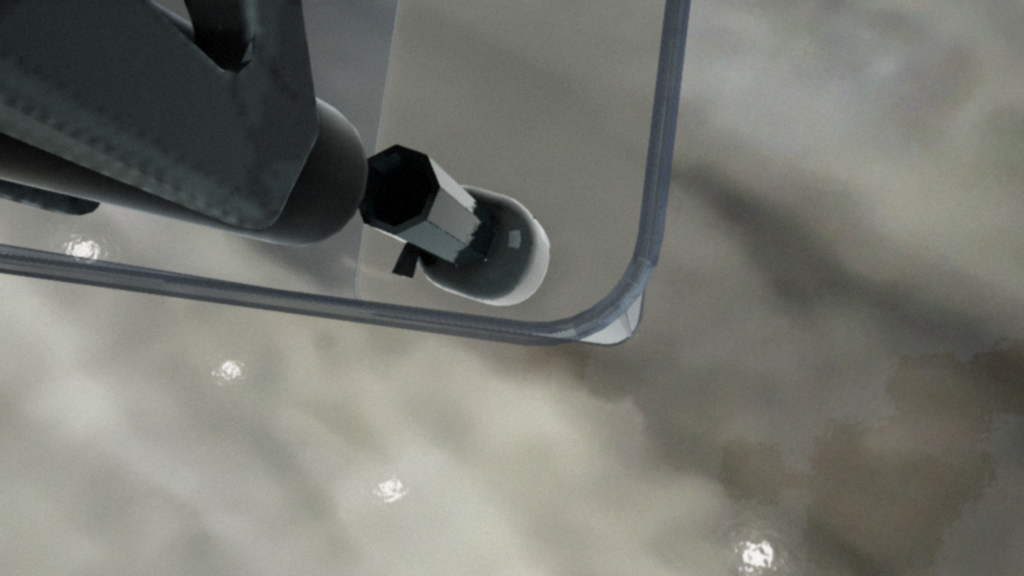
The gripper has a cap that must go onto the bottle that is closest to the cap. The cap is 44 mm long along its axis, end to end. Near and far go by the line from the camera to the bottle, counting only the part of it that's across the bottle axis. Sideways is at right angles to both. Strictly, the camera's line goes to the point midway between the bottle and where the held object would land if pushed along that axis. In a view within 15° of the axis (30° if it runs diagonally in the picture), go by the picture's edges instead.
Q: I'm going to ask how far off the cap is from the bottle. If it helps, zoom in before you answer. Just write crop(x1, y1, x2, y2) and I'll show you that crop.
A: crop(200, 60, 520, 380)
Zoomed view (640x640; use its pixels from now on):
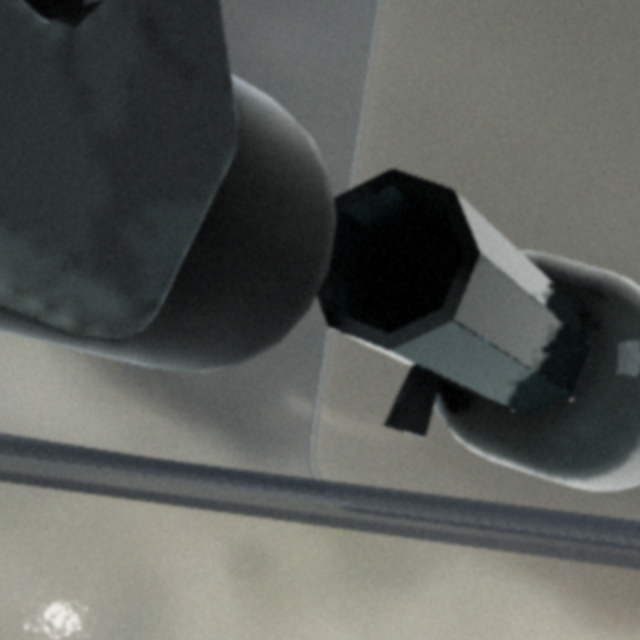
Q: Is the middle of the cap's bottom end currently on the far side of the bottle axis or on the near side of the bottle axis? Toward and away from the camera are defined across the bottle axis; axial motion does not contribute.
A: Far side
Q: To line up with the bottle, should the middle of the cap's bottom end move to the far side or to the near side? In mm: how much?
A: Near side, 3.6 mm
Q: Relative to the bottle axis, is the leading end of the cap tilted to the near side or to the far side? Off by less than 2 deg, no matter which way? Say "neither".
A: neither
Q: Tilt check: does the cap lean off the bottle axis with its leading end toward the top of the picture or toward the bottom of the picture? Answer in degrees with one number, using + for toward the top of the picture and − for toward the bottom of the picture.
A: 3.5
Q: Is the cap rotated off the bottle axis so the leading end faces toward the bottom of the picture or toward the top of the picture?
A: Up
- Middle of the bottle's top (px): (391, 258)
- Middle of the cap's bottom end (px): (205, 229)
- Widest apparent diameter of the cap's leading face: 290 px
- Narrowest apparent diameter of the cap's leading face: 252 px
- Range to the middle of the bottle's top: 10.5 cm
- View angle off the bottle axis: 27.3 deg
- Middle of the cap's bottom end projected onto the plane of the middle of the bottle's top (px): (326, 293)
